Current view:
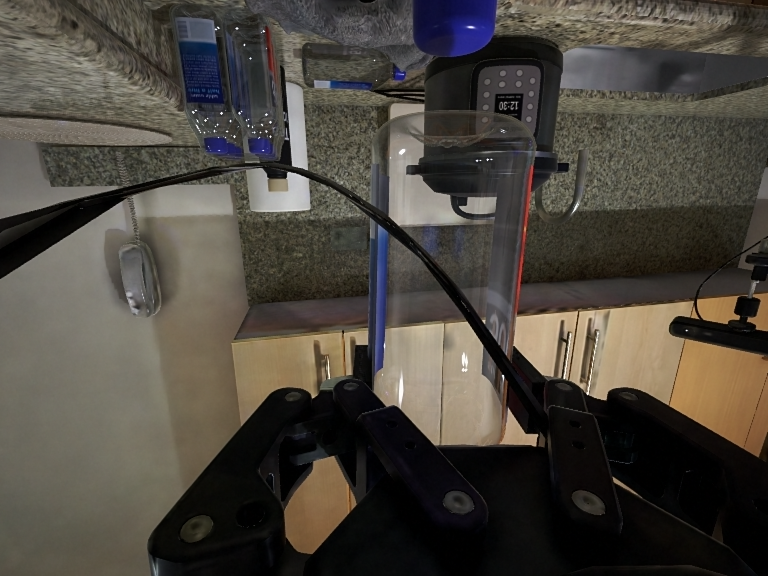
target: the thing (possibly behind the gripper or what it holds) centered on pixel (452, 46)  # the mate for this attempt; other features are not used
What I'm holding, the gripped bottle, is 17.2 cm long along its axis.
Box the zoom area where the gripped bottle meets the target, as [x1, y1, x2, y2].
[250, 0, 690, 440]
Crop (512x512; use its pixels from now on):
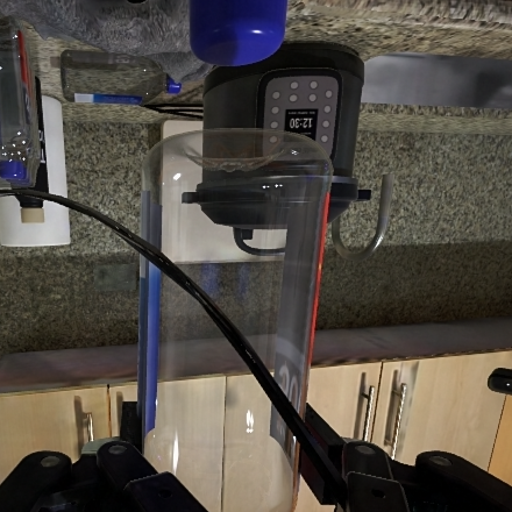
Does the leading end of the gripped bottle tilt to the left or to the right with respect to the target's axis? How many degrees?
right, 1°
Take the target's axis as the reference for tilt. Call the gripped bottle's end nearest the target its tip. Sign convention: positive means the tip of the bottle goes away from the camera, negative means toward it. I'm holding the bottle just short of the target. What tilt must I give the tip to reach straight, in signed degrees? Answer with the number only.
-4
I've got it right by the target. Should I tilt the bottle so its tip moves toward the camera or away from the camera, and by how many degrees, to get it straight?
Tip toward the camera, 4°
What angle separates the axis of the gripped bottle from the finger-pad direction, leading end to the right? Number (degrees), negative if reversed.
0
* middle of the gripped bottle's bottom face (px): [232, 146]
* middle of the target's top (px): [235, 54]
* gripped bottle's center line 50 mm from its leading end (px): [223, 289]
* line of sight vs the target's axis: 72°
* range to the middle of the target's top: 16.7 cm
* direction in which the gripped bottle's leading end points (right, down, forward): [0.03, -0.98, -0.21]
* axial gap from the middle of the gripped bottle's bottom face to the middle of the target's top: 28.1 mm
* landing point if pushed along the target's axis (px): [235, 53]
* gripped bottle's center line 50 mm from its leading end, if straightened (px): [227, 288]
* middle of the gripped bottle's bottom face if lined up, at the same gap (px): [232, 146]
